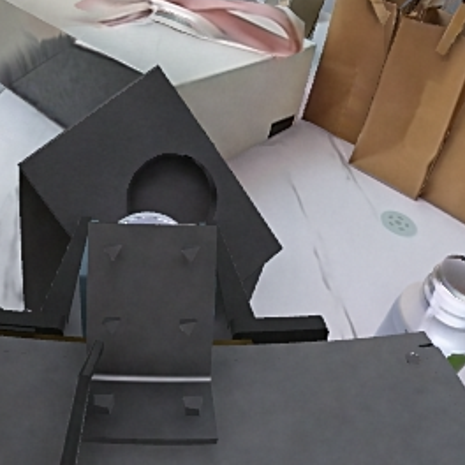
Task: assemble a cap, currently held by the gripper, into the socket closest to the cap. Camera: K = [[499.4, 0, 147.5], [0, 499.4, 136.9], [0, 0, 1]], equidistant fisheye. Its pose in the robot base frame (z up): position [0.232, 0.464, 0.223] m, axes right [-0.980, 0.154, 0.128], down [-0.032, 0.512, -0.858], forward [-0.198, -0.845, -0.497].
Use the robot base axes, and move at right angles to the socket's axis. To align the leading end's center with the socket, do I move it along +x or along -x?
-x

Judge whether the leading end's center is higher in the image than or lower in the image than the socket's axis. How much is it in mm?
Lower, 23 mm

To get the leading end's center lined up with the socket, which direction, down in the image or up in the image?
Up

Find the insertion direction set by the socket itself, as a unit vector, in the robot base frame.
[0.00, -0.85, -0.53]

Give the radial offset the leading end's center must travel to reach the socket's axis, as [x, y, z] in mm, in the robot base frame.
[-12.0, -12.4, 19.6]

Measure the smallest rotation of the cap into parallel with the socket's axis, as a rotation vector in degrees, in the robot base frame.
[2, -6, 9]

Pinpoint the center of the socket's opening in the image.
(172, 200)

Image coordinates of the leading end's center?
(147, 257)

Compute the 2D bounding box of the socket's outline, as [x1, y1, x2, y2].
[126, 153, 217, 246]

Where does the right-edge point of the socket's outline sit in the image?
(217, 198)

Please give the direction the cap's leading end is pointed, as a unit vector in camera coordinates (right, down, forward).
[-0.01, 0.00, 1.00]

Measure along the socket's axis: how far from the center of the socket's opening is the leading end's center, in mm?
Hard to tell at this size: roughly 0 to 23 mm. A closer look would help.

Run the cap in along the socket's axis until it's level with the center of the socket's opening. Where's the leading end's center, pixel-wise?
(143, 253)
